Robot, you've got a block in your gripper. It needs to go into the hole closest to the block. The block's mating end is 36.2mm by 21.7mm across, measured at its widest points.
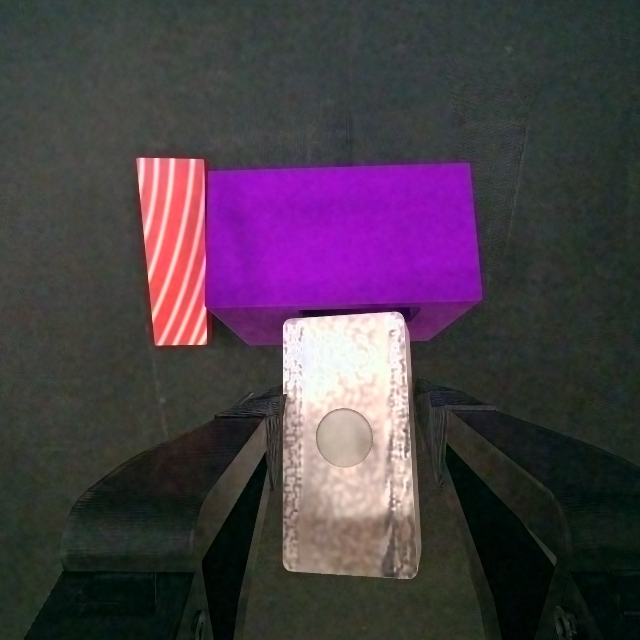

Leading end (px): [348, 322]
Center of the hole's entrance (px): [358, 316]
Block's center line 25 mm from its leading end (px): [350, 403]
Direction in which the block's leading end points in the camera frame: [-0.01, -0.97, 0.22]
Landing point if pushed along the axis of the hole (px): [348, 316]
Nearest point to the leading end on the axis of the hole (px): [358, 322]
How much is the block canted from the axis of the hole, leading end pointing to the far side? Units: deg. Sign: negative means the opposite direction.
1
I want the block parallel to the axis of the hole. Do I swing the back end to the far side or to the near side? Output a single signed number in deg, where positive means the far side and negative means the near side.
1
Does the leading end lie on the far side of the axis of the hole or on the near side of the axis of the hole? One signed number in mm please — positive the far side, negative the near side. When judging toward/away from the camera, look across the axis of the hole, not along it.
0
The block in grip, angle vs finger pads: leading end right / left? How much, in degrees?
0°
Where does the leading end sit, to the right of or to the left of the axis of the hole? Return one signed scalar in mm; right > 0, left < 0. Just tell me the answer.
-3
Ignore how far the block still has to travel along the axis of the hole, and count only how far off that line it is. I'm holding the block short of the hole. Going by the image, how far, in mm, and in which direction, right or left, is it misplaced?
3 mm, left
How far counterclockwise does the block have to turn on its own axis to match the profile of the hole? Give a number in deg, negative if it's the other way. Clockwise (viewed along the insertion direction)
-13
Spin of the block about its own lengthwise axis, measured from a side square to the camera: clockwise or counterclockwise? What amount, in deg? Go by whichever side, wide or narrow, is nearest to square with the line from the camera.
11° counterclockwise
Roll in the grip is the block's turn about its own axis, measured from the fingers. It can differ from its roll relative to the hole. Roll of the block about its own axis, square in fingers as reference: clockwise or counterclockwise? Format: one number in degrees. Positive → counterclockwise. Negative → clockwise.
14
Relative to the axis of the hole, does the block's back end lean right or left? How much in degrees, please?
1° left
